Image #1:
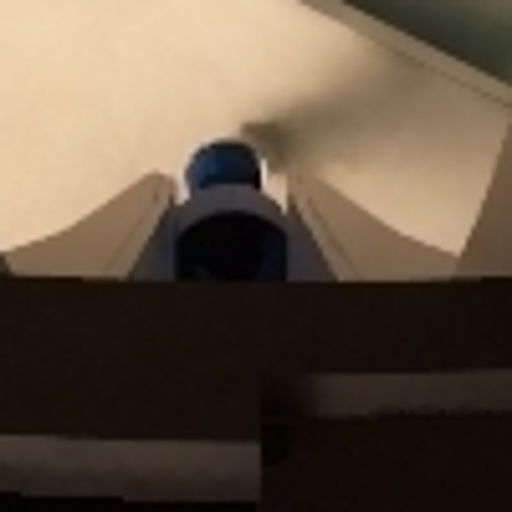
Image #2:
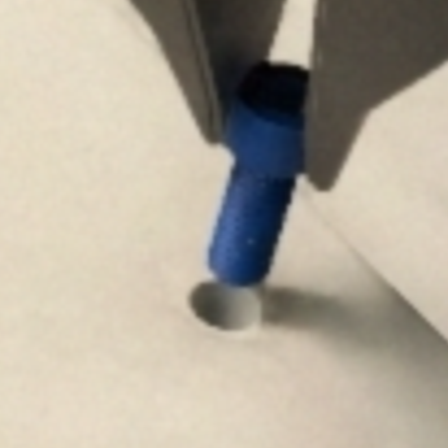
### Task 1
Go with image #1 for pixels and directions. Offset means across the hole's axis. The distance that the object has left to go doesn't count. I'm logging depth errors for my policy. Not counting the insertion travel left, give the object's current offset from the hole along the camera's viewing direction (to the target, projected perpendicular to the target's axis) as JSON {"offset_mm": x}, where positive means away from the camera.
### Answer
{"offset_mm": -2}
